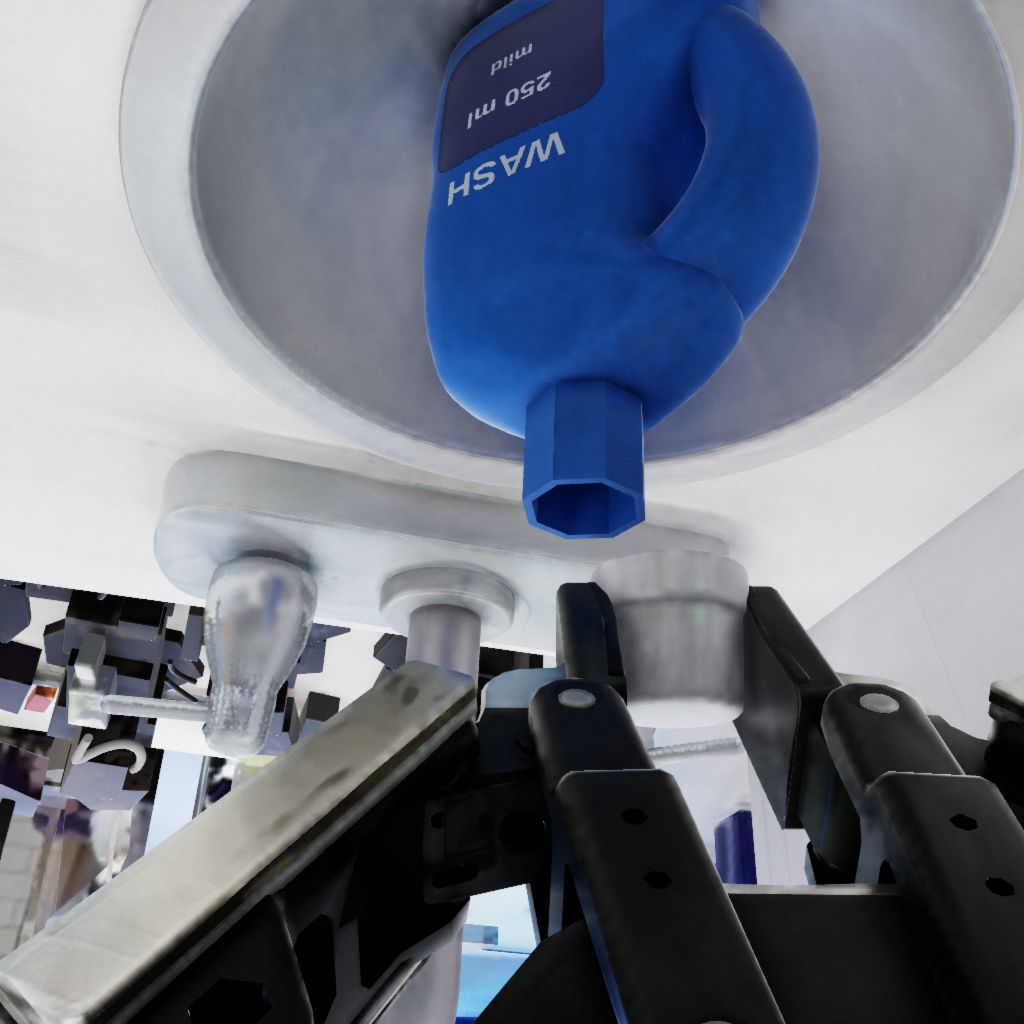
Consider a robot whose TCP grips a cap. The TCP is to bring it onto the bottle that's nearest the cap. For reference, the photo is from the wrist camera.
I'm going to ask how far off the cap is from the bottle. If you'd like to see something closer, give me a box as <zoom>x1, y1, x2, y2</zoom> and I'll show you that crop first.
<zoom>510, 320, 950, 760</zoom>
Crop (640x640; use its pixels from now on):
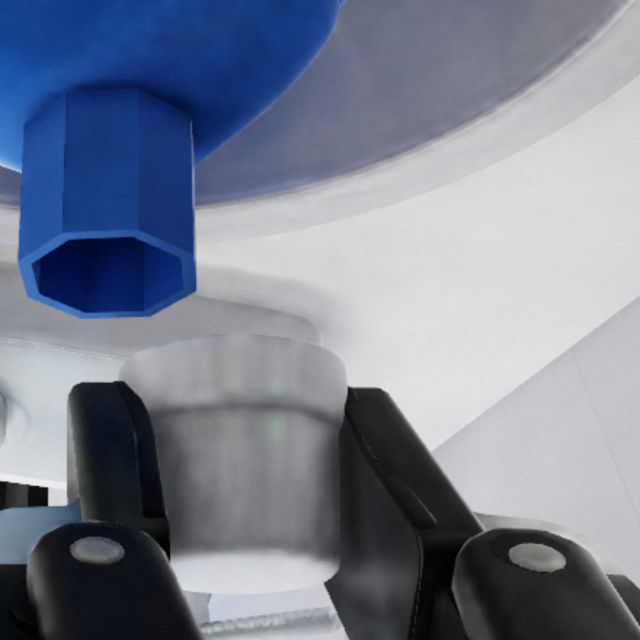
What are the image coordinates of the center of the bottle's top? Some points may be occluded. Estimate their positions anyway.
(108, 277)
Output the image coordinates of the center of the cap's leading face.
(230, 372)
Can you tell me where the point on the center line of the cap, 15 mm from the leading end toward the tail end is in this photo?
(235, 502)
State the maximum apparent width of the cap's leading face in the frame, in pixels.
228
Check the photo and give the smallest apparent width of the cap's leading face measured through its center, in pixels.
75
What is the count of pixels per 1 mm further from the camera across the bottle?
4.7
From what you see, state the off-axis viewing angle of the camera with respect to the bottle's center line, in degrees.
60
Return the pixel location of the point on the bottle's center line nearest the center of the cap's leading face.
(108, 325)
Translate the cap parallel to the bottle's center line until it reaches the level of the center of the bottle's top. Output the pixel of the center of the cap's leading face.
(228, 326)
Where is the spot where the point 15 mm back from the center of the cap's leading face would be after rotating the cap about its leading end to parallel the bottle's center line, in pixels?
(236, 497)
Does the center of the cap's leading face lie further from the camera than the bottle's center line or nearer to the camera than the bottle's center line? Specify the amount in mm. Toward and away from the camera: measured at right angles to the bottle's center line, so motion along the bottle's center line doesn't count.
11.6 mm further
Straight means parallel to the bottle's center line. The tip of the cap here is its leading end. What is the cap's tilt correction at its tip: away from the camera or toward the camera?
The tip needs 7° away from the camera.
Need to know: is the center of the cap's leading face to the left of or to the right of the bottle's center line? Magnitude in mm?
13.2 mm right
